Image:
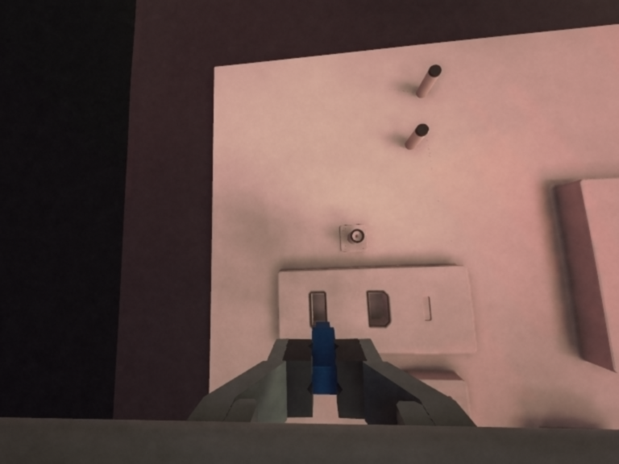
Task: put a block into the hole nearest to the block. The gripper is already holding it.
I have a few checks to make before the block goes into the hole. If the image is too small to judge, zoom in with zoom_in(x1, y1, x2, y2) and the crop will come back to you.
zoom_in(240, 280, 400, 440)
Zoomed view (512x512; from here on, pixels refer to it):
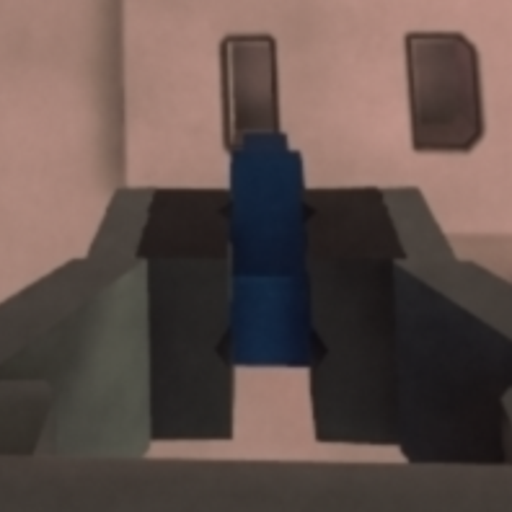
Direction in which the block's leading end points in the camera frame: [0.05, 0.02, 1.00]
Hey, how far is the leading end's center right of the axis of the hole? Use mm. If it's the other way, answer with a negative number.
+3.8
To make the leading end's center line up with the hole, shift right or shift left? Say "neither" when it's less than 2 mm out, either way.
Left
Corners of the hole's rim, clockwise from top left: (226, 41), (270, 40), (275, 147), (230, 148)
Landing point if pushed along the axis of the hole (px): (268, 124)
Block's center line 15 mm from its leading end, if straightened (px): (267, 246)
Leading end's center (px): (267, 193)
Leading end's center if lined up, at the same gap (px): (244, 153)
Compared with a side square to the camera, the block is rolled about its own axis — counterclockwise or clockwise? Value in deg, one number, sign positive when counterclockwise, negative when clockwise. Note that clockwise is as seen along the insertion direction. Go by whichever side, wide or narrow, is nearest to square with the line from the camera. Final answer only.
0
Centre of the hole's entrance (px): (250, 94)
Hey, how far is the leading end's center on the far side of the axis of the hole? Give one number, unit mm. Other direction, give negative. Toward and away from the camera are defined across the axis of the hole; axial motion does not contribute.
+5.3
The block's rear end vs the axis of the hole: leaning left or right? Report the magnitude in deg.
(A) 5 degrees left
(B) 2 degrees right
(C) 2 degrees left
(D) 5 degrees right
B
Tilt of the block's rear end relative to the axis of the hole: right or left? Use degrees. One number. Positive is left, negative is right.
-2
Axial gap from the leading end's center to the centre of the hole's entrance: 30.2 mm
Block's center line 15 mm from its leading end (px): (270, 256)
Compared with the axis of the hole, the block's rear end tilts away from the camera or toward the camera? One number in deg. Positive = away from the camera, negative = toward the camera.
+4
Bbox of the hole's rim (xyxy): [226, 40, 275, 148]
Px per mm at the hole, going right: 5.1
